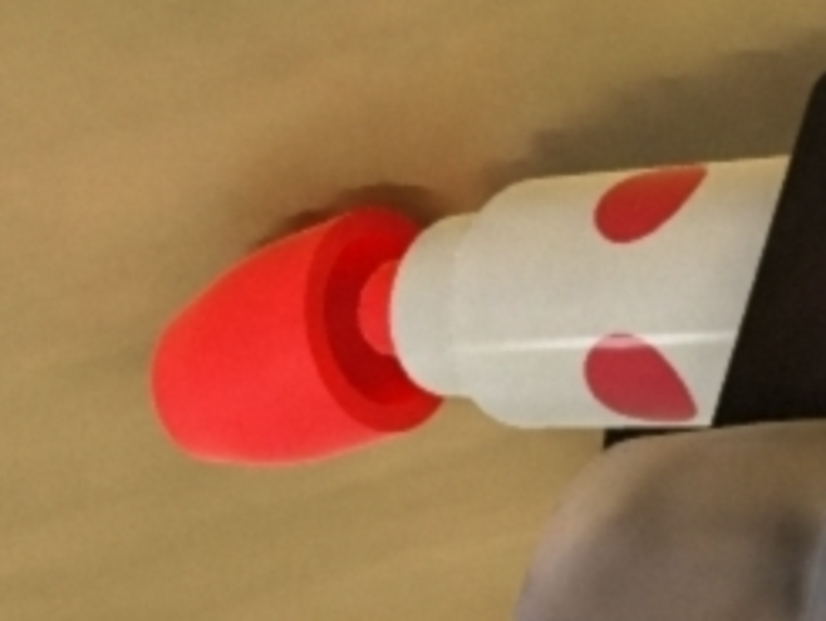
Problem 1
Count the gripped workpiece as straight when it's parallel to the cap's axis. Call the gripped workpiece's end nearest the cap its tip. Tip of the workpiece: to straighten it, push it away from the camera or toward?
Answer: Toward
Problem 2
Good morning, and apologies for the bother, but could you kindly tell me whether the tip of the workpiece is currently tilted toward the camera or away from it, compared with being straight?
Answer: Away
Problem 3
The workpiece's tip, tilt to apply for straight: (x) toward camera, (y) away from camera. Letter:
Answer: x
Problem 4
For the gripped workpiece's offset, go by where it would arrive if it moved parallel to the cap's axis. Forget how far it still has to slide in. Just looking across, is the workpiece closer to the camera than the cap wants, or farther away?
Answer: closer
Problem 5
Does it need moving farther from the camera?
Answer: Yes.
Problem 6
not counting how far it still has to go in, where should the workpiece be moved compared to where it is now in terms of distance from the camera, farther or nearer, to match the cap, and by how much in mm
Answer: farther, 4.6 mm
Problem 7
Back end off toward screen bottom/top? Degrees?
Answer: Toward screen bottom, 12°
